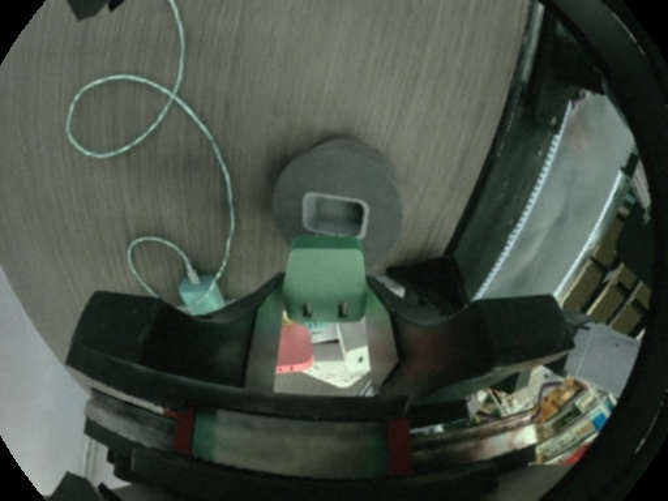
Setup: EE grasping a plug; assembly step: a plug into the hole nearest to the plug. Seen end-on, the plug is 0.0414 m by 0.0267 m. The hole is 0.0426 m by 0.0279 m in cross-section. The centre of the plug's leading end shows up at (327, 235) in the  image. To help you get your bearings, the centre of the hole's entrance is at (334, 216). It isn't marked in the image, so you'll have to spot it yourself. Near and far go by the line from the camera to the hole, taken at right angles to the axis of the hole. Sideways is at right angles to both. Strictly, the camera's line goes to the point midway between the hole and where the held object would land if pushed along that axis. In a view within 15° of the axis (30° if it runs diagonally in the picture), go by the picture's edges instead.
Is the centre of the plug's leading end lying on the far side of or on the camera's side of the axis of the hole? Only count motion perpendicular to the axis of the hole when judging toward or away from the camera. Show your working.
Leading end at (327, 235), hole at (334, 216)
Gap along the axis ≈ 23.4 mm
Pushed straight in, it lands at (336, 221)
Its miss has a component of 3.0 px away from the camera
Scale that way ≈ 1.19 px/mm
Offset = 3.0 / 1.19 = 2.5 mm
Answer: Far side
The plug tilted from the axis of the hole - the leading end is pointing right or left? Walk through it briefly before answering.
Leading end at (327, 235)
50 mm back along its center line: (325, 293)
If it were straight, that would be at (300, 281)
The difference has a component of 28.0 px right
At about 1.94 px/mm, that's 28.0 / 1.94 = 14.4 mm
Its back end leans asin(14.4 / 50) = 17° that way, so its leading end points left
Answer: Left
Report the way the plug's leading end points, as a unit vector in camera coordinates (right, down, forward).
[0.00, -0.64, 0.77]
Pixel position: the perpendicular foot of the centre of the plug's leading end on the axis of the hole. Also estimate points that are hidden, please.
(325, 230)
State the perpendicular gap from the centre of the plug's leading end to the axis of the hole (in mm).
3.9 mm
